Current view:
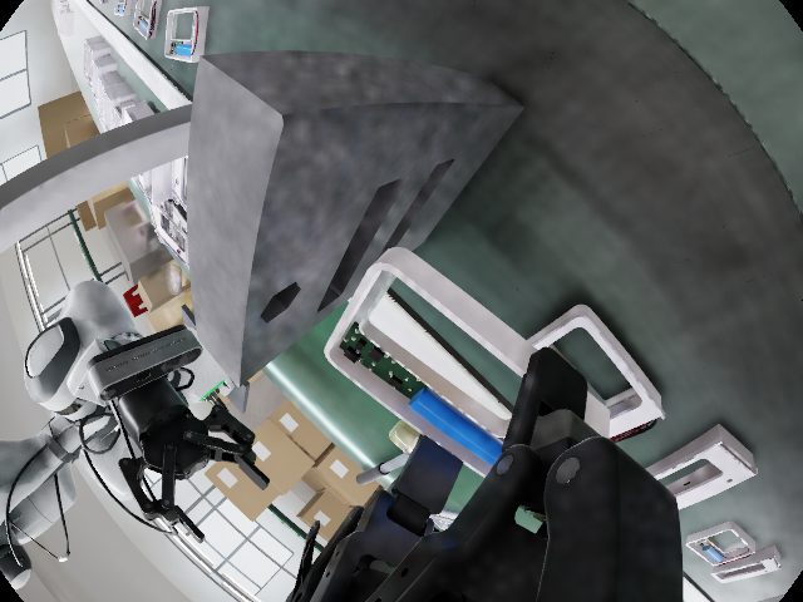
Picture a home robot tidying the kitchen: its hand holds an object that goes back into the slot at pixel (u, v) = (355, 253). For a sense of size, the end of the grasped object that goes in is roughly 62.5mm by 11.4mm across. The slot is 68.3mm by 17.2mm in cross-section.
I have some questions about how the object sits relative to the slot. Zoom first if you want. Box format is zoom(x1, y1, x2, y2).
zoom(120, 140, 580, 600)
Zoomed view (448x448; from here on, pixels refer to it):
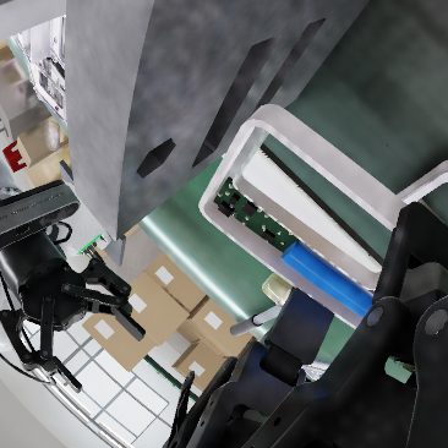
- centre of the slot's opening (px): (229, 110)
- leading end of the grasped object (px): (224, 161)
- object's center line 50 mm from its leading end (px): (333, 242)
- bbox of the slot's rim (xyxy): [190, 33, 283, 170]
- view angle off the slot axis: 75°
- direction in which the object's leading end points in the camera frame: [-0.80, -0.60, 0.00]

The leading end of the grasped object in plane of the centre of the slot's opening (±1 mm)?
no
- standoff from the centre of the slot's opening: 11.9 mm
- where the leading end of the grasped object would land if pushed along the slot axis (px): (201, 139)
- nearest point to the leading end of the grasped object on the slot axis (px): (252, 132)

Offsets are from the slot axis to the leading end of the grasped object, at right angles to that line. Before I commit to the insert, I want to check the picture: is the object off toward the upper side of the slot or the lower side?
It's off toward the lower side in the picture.

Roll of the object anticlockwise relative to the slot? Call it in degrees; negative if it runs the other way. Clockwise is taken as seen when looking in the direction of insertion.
-2

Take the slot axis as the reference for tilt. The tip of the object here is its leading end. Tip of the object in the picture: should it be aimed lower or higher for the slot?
higher

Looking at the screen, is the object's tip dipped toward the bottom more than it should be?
Yes

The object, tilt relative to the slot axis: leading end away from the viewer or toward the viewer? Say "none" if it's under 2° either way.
toward
